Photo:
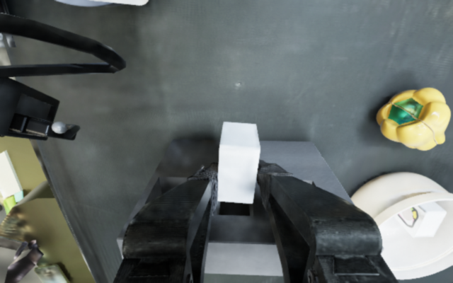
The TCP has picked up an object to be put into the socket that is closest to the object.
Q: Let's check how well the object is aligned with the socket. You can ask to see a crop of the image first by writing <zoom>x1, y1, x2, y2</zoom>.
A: <zoom>150, 100, 300, 250</zoom>
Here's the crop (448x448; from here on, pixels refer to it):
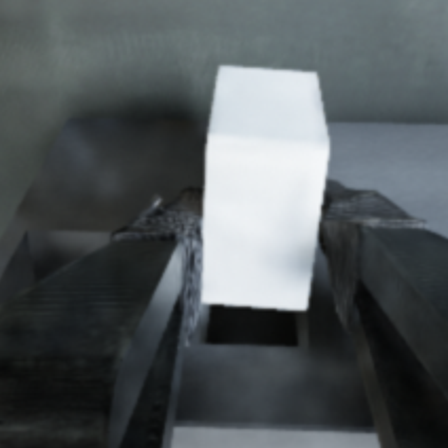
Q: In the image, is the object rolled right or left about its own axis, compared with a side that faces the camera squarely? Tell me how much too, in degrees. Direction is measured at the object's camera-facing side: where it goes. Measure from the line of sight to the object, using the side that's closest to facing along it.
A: 2° right
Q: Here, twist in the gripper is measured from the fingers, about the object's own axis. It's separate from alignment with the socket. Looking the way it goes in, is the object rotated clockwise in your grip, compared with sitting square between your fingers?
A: Yes
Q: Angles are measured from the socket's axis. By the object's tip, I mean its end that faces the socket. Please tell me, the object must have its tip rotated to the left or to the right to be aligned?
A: To the right.
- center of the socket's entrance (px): (253, 284)
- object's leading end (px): (253, 255)
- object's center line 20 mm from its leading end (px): (260, 179)
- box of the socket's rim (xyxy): [196, 234, 310, 347]
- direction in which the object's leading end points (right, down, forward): [-0.06, 0.89, 0.45]
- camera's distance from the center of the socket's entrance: 16.0 cm
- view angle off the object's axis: 52°
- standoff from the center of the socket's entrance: 9 mm
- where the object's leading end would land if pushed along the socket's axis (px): (253, 284)
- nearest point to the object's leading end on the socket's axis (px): (254, 254)
